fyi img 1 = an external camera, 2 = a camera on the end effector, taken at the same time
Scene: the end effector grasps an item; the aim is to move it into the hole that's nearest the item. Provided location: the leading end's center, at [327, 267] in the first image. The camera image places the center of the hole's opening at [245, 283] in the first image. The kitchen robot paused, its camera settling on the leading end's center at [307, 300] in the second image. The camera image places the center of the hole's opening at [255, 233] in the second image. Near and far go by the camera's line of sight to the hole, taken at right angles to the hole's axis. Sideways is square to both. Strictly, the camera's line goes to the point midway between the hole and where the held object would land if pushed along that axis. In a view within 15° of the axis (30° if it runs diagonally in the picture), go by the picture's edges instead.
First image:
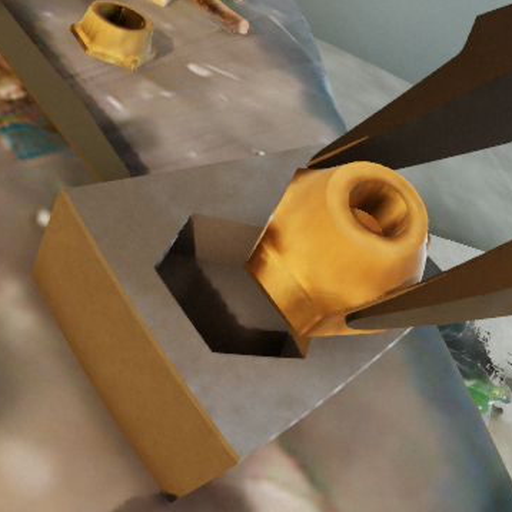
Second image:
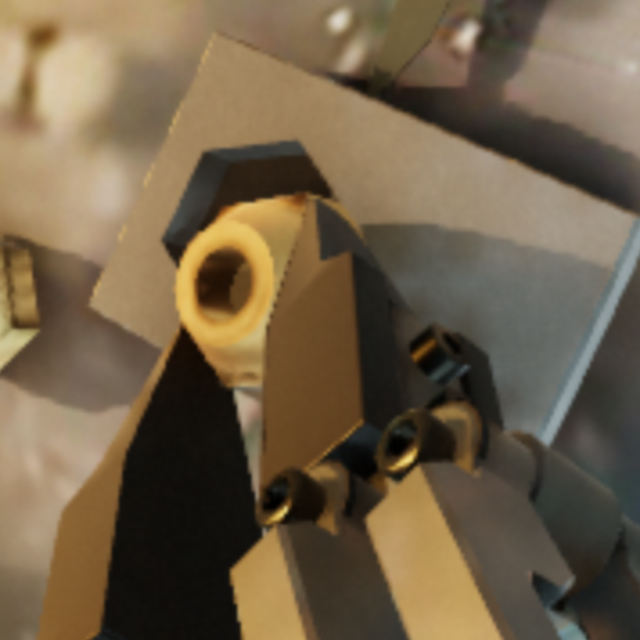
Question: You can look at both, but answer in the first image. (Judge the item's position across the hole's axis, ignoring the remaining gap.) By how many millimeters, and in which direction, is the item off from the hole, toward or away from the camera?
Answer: 10.9 mm away from the camera
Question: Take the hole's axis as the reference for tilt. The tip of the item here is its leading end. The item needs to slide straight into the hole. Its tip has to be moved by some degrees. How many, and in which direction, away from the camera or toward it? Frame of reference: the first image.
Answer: 18 degrees, toward the camera.
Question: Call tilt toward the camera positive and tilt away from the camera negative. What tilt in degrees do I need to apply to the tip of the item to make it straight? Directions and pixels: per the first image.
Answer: +18°
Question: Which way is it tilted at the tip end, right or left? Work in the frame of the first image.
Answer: right
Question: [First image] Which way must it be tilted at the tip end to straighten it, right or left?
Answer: left
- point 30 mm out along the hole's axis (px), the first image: [359, 139]
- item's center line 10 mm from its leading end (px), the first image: [353, 237]
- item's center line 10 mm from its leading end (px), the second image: [263, 291]
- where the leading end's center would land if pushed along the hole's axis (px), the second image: [317, 302]
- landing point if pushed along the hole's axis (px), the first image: [313, 282]
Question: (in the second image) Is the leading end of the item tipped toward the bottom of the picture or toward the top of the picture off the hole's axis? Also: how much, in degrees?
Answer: 1° down
